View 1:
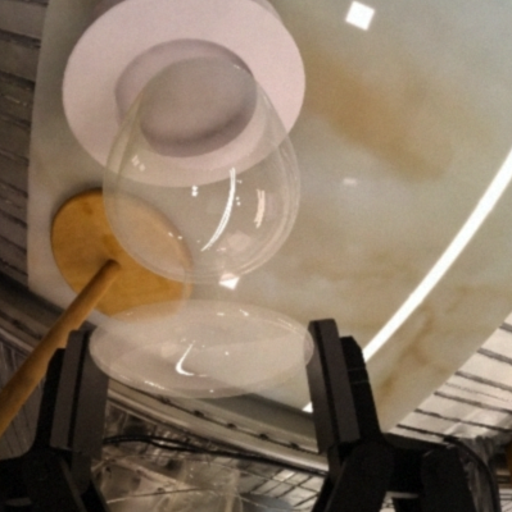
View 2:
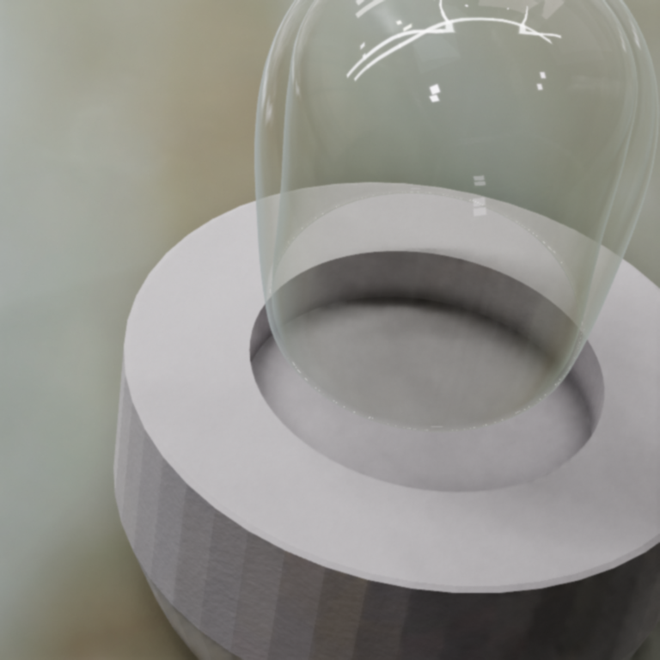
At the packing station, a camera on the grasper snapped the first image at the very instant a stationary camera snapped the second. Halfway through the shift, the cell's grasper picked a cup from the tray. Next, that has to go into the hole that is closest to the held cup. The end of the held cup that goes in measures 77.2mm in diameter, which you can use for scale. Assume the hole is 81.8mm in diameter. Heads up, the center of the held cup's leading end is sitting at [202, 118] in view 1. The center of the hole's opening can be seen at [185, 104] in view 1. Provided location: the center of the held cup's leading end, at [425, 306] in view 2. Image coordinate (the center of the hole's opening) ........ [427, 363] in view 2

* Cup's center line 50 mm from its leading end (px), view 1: [202, 173]
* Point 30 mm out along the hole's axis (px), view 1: [189, 138]
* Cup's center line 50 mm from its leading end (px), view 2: [451, 151]
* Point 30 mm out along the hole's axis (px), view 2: [449, 262]
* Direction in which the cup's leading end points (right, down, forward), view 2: [-0.07, 0.64, 0.76]
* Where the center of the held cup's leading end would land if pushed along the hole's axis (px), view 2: [418, 336]
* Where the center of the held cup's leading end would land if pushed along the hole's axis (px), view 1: [201, 108]

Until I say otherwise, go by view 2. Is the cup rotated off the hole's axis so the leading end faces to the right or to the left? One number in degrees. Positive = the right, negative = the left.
1.3

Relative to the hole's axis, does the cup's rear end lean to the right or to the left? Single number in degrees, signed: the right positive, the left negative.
-1.3

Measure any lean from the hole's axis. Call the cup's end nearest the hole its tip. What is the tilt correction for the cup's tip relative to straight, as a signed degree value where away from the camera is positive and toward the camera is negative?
-9.6°

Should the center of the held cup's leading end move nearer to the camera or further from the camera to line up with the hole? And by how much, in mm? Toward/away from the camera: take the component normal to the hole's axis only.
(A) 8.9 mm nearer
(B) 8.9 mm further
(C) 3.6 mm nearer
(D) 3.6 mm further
A

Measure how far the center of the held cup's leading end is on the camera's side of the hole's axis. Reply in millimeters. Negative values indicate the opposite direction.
-8.9

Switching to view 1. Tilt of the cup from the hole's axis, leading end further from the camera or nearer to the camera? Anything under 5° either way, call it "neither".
Further

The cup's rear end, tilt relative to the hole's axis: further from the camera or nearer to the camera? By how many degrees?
Nearer, 8.1°
